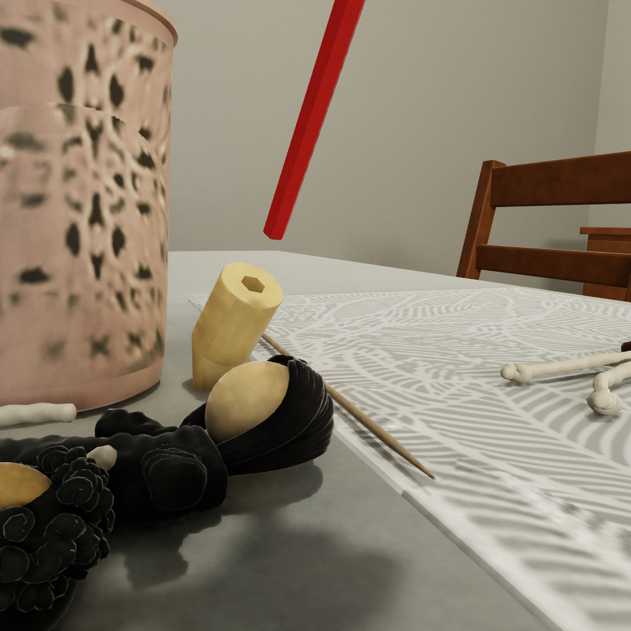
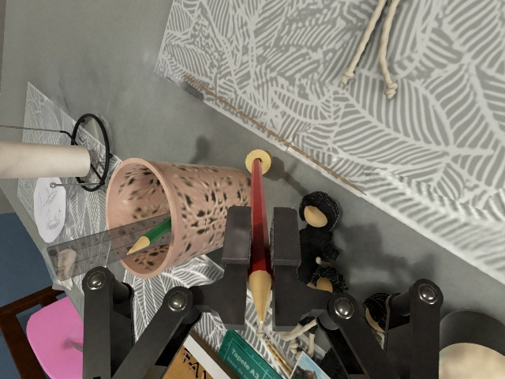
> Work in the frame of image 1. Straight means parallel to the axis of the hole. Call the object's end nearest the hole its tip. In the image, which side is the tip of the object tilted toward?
Right
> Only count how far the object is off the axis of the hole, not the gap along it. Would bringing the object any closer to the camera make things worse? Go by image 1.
No
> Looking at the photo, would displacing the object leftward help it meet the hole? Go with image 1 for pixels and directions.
No
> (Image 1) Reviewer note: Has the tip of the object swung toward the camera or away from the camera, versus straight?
The tip has swung 7° away from the camera.
